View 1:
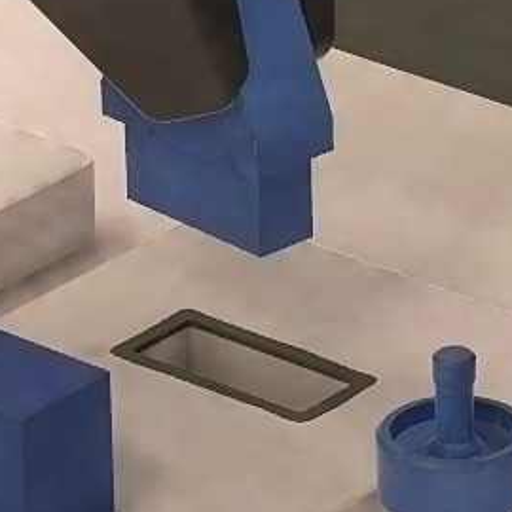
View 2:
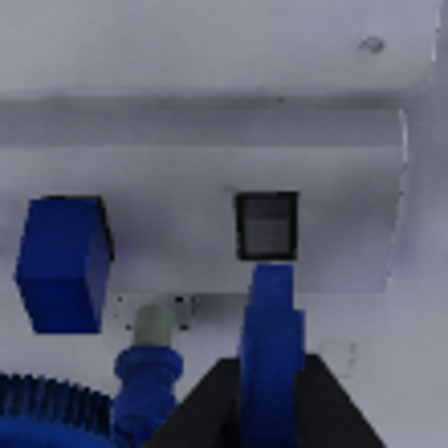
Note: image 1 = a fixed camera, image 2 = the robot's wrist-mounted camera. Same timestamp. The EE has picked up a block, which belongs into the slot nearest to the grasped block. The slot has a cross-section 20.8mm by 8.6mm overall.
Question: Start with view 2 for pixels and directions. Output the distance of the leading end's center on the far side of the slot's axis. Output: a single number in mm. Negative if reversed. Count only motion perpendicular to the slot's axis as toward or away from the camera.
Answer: -3

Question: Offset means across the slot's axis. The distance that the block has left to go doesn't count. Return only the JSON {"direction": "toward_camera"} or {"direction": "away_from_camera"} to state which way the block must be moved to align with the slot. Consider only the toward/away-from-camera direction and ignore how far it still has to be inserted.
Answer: {"direction": "away_from_camera"}

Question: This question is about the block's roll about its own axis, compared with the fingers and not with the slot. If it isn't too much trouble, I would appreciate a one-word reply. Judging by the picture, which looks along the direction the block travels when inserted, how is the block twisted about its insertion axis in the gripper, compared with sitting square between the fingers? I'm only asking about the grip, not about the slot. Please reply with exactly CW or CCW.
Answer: CW

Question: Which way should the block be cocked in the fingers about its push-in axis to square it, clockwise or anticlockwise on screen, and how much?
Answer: anticlockwise, 11°

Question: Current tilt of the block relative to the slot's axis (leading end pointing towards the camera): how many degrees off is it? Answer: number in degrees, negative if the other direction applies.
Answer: -1

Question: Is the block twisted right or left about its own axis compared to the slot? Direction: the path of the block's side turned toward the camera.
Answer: Right

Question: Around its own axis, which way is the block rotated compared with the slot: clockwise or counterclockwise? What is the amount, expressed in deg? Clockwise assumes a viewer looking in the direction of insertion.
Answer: 8° clockwise

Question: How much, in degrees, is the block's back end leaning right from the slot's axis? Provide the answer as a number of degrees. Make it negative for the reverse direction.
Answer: 0
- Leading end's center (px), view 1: x=219, y=217
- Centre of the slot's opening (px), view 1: x=244, y=365
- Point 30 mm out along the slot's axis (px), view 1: x=239, y=71
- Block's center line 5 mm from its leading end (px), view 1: x=218, y=168
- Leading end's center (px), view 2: x=267, y=292
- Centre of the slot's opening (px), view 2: x=267, y=228
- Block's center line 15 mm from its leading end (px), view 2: x=267, y=377
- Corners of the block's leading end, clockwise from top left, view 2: x=255, y=262, x=293, y=265, x=278, y=319, x=243, y=317
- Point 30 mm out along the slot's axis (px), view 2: x=266, y=390
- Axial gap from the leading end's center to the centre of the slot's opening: 14 mm
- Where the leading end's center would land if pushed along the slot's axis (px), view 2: x=267, y=220
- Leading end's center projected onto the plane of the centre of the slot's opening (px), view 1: x=222, y=356

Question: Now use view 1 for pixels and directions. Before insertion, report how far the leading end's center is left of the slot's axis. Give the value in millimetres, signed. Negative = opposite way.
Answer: 2

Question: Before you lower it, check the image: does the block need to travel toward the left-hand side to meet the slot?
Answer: No
